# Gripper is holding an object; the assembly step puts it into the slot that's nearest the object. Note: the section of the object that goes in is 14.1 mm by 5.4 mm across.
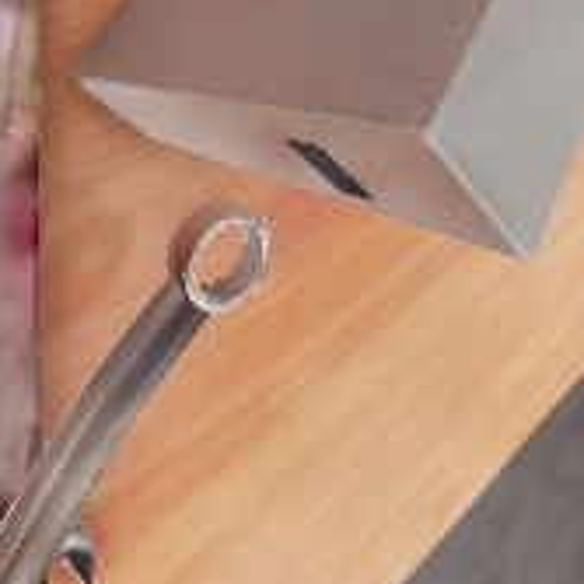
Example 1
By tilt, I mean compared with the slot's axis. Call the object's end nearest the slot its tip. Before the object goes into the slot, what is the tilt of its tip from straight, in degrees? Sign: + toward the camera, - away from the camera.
+6°
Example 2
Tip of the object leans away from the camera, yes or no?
No
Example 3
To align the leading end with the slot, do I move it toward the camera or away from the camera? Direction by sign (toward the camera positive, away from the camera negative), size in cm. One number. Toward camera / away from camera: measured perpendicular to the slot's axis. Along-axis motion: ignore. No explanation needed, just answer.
-0.7
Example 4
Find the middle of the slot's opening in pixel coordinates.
x=330, y=170
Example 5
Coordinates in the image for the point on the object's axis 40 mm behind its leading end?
x=82, y=496
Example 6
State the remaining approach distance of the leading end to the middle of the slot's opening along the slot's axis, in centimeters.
1.2 cm
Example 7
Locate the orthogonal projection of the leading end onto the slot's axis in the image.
x=292, y=240
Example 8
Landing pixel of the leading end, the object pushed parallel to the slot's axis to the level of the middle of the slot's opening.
x=291, y=134
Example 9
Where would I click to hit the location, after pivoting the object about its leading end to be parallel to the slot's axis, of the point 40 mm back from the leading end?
x=73, y=515
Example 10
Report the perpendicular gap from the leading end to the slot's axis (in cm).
1.0 cm
